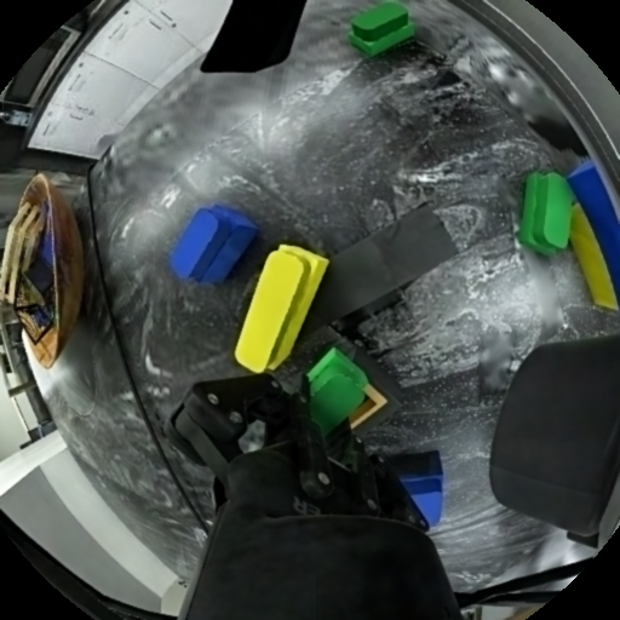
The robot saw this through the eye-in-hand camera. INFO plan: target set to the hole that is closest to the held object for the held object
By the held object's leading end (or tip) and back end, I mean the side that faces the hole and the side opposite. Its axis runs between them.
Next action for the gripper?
Swing the held object's back end 14° to the left and 6° further from the camera, pivoting on its leading end. Move the held object 17.8 mm to the right and 22.1 mm further from the camera. Then push it straight in.

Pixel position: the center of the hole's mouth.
[334, 414]

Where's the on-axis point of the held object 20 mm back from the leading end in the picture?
[321, 402]

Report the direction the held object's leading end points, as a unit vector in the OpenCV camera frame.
[0.01, -0.16, 0.99]

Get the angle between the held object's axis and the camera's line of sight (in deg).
26

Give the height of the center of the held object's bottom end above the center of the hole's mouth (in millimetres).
9.0

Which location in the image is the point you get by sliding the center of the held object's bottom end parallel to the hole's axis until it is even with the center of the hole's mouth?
[323, 384]
